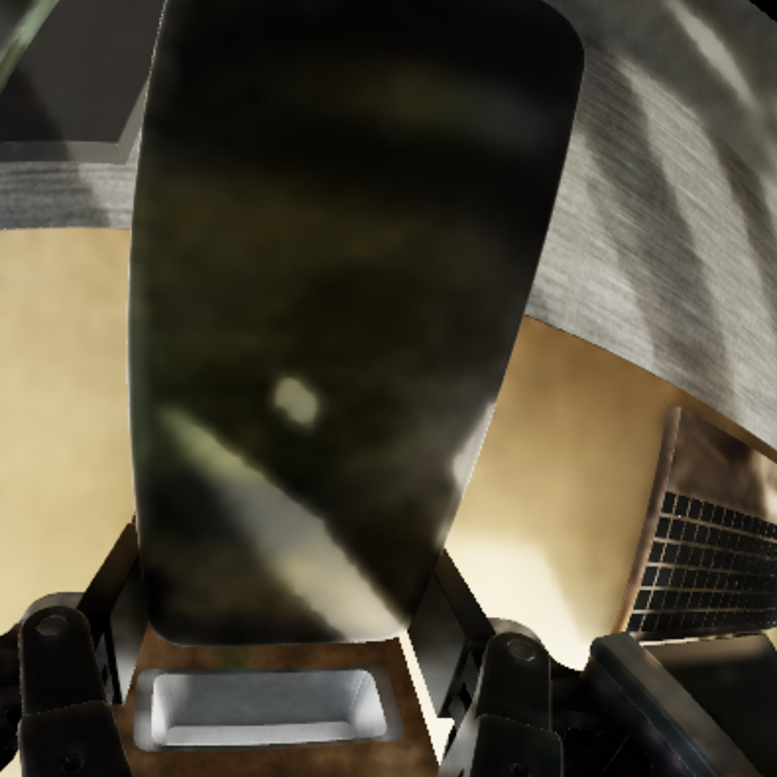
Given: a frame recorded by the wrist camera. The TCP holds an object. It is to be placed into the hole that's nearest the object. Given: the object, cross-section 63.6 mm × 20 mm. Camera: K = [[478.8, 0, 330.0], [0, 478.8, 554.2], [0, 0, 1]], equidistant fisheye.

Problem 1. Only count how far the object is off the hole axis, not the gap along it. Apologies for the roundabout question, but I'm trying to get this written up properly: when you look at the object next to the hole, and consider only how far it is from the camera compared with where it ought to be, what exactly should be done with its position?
Move it closer to the camera

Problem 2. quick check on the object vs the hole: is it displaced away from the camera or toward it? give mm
away from the camera, 8.6 mm

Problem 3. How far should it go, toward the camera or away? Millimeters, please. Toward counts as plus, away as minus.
+8.6 mm
